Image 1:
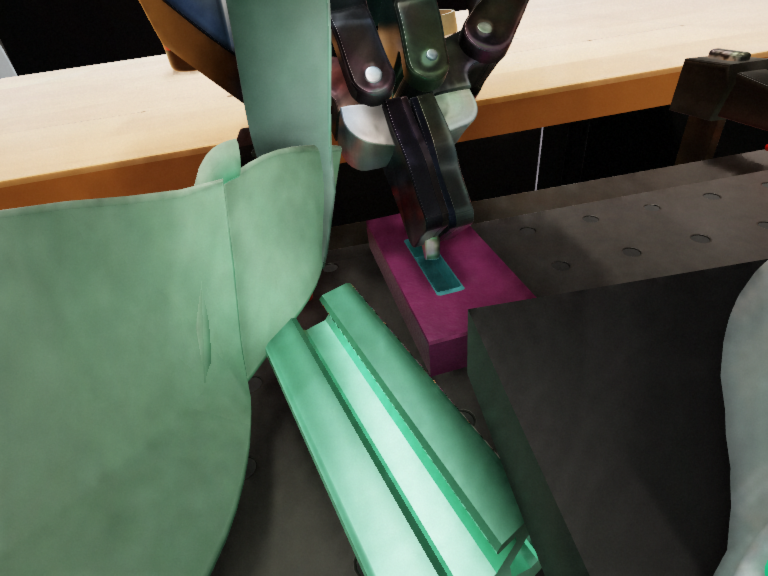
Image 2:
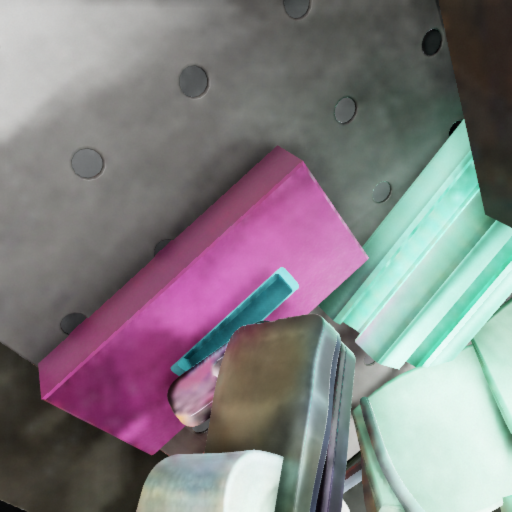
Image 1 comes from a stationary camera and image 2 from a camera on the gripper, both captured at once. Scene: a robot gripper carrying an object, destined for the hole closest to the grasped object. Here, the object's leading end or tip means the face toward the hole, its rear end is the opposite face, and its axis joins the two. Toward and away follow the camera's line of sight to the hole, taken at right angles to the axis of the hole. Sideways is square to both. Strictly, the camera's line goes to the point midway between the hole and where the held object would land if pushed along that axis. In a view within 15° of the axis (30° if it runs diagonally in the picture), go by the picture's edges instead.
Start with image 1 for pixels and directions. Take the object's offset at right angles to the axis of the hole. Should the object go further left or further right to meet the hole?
right
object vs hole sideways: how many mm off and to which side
1 mm, left
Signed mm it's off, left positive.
1 mm
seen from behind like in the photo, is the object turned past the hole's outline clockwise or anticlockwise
clockwise
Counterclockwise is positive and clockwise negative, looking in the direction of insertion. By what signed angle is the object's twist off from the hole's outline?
-12°
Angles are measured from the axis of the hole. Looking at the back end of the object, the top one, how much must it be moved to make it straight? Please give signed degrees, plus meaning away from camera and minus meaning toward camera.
+3°
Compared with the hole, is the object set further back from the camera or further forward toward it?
Further back
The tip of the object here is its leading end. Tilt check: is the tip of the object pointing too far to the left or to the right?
left
